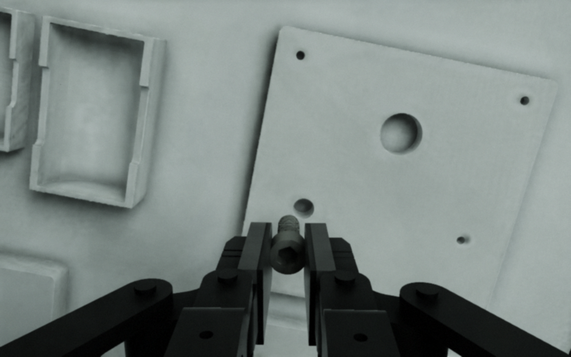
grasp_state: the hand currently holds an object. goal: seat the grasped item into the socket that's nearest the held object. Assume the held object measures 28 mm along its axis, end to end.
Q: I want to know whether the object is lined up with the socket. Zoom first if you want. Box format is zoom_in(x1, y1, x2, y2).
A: zoom_in(240, 160, 340, 260)
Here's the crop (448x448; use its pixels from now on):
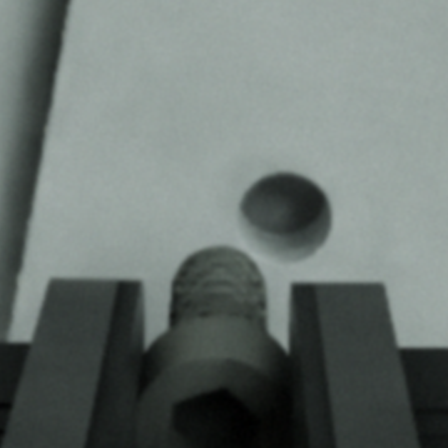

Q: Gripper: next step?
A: Swing the object's rear end 3 degrees toward the camera, pivoting on its leading end. Shift the object 6.0 mm right and 0.6 mm away from the camera. Then guide it straight in.

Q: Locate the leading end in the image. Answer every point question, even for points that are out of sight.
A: (219, 290)

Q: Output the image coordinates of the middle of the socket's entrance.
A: (284, 219)

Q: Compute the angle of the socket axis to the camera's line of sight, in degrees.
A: 17

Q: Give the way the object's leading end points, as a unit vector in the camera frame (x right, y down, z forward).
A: [0.02, -0.28, 0.96]

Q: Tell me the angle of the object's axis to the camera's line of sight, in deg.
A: 22

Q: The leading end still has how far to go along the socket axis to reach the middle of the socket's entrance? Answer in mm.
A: 21.3 mm

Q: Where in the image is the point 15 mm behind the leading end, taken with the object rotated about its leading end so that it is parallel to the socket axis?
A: (219, 354)

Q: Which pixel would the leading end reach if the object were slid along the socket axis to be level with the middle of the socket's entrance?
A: (219, 216)
